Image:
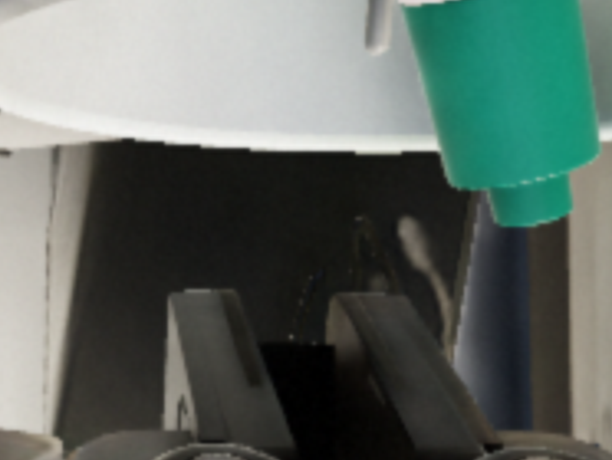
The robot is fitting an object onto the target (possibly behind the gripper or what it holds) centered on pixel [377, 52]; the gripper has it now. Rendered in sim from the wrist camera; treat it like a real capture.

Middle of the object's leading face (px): [279, 345]
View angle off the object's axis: 87.0°
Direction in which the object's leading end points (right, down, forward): [0.01, -1.00, 0.10]
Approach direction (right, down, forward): [0.02, -1.00, 0.09]
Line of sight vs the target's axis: 77.3°
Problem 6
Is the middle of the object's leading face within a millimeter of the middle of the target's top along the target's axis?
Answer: No
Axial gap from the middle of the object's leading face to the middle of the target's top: 31 mm
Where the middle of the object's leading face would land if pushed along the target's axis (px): [280, 49]
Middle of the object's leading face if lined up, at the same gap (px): [377, 348]
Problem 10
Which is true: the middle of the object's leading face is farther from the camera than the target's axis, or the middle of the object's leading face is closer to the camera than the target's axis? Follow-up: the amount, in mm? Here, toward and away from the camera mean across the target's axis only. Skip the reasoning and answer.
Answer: 3 mm closer
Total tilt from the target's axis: 0.8°
